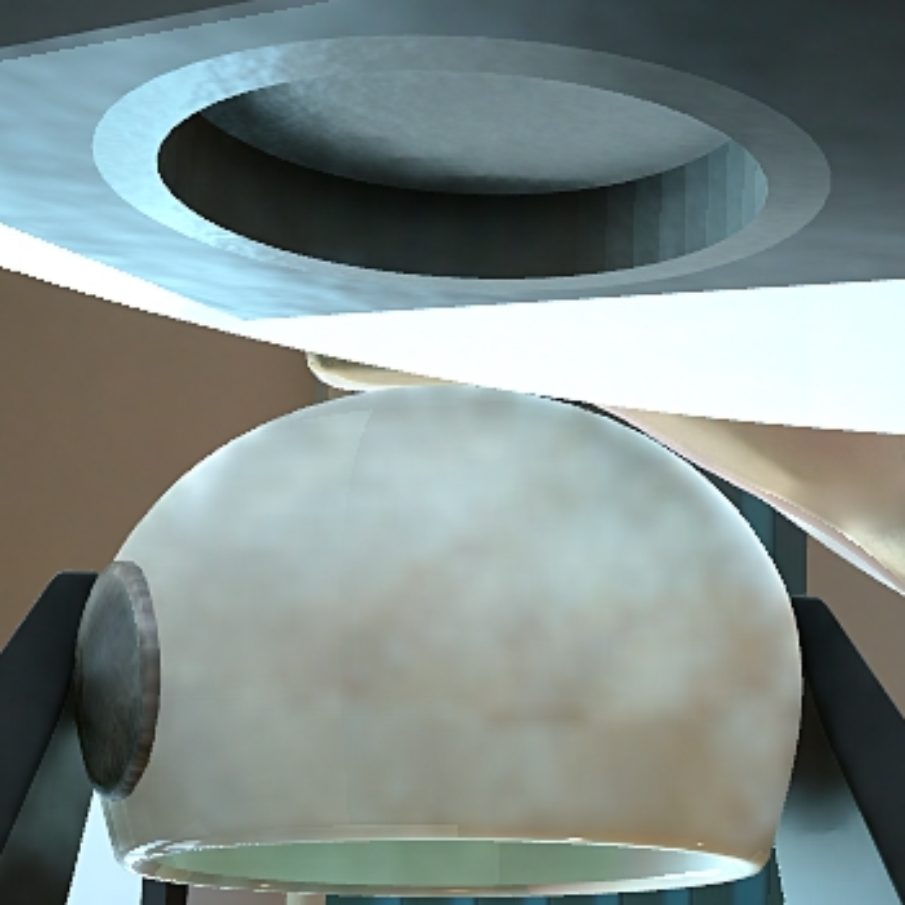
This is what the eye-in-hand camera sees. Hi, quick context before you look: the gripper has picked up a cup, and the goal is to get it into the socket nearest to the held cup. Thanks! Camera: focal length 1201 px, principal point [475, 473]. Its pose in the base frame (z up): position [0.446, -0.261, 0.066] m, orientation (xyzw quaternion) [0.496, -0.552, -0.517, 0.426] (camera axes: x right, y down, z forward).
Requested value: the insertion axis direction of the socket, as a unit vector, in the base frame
[0.00, 0.00, -1.00]
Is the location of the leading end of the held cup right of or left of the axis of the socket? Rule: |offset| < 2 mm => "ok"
ok
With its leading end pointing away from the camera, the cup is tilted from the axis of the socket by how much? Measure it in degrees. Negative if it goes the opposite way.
18
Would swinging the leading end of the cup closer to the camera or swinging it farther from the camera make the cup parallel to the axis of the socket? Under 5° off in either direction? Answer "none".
Closer
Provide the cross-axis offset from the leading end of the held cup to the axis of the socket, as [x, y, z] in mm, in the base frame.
[-0.1, -0.3, 0.0]
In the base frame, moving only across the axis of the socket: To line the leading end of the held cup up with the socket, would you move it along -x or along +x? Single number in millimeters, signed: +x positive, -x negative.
-0.1
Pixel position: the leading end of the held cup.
[447, 465]
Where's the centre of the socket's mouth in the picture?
[462, 200]
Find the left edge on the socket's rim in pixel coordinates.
[164, 185]
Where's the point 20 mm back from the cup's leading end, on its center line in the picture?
[445, 654]
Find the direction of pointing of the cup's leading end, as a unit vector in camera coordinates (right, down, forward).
[0.00, -0.92, 0.40]
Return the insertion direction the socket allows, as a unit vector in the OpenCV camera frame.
[0.04, -0.99, 0.10]
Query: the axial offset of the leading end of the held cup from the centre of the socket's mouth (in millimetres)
28.4
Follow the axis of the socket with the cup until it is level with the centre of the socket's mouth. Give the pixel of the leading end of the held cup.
[459, 200]
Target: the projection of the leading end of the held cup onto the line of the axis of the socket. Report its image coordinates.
[450, 465]
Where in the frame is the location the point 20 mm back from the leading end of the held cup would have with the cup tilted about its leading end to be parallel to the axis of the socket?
[439, 660]
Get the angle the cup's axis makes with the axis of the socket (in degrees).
18
